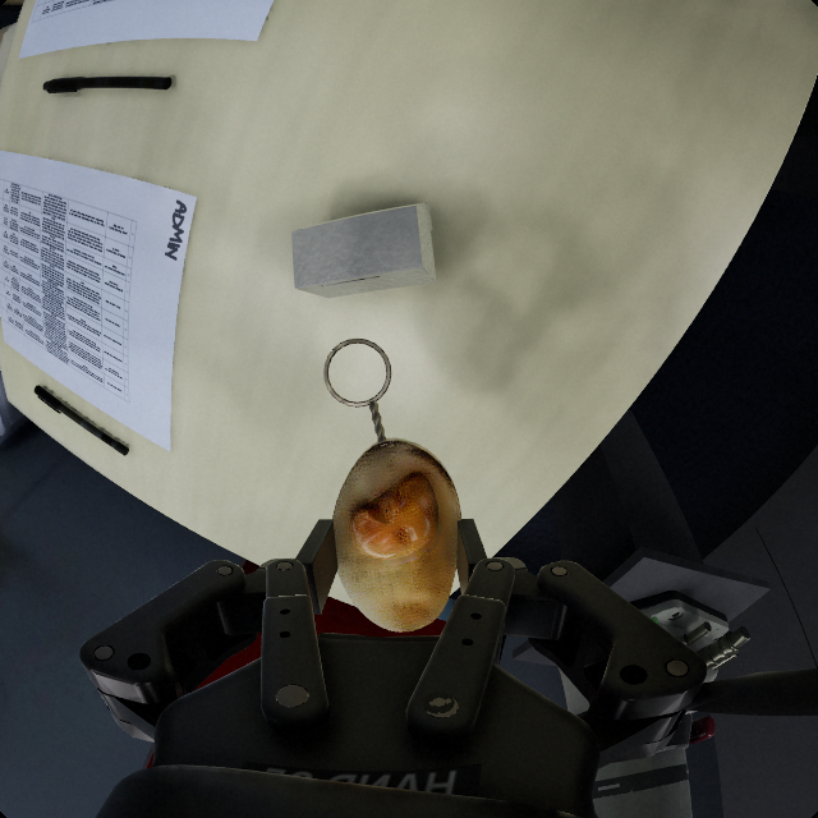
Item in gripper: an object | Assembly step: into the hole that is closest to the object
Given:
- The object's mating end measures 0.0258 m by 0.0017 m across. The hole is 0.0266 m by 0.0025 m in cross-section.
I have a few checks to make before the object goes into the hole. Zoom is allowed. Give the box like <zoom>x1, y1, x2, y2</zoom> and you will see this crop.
<zoom>100, 180, 560, 640</zoom>
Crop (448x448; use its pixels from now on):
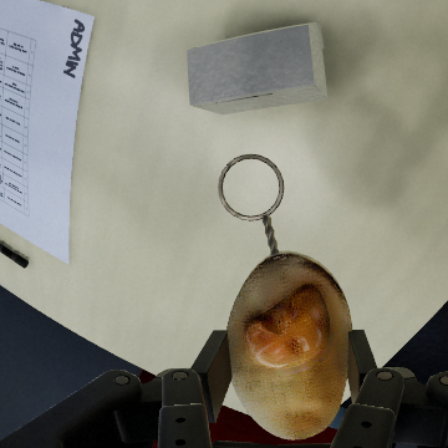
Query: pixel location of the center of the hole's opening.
(243,98)
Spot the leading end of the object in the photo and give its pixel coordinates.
(247,154)
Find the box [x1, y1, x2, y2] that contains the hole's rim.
[213, 93, 274, 103]
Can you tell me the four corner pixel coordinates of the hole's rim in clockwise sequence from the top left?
(213,103), (272,93), (274,94), (216,103)
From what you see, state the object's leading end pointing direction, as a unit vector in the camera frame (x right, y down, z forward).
[-0.08, -0.99, -0.13]
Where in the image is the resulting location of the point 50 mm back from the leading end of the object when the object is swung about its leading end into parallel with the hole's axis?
(261,281)
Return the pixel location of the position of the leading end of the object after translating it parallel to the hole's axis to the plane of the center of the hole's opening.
(242,90)
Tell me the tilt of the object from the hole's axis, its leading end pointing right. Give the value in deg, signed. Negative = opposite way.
+0.6
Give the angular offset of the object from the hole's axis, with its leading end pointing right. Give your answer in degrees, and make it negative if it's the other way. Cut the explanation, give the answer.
+0.6
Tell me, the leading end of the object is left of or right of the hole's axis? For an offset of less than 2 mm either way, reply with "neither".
neither
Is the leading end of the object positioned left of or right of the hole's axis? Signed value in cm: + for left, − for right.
0.0
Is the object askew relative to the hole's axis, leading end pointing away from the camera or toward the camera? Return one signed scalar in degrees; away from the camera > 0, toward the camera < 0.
-0.6
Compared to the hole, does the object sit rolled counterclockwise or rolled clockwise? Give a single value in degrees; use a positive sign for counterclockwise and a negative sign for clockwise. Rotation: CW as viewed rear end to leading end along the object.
-11.3
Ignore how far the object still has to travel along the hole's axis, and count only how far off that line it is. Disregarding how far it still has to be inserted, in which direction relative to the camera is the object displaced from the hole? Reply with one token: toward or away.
toward
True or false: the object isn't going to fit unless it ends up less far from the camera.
False
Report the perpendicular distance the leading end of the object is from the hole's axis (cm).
1.5 cm
